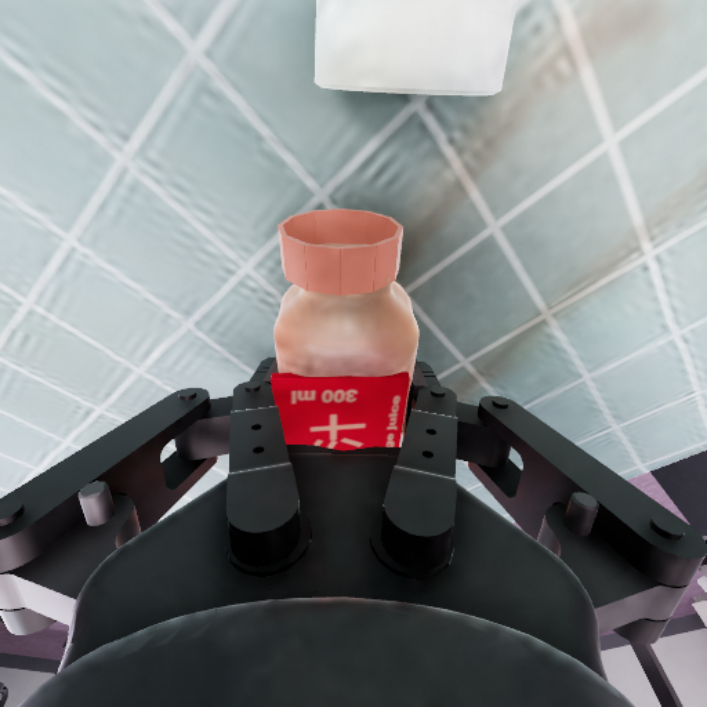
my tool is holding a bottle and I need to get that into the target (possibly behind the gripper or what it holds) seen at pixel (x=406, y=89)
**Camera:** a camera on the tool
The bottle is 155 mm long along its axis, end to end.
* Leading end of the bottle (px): x=340, y=225
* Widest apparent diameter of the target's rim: 164 px
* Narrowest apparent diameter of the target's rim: 5 px
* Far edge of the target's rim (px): x=401, y=87
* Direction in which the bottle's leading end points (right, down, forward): [0.02, -0.79, -0.61]
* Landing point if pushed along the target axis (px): x=341, y=87
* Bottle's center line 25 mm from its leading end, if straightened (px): x=340, y=301
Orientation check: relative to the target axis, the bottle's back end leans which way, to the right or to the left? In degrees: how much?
Right, 0.2°
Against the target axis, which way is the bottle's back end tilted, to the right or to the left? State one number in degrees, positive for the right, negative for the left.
0.2
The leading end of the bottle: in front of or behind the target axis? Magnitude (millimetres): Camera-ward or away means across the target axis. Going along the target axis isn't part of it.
Unclear from this view: probably between 5 mm in front and 13 mm behind. I'd look again from closer, or from another side.
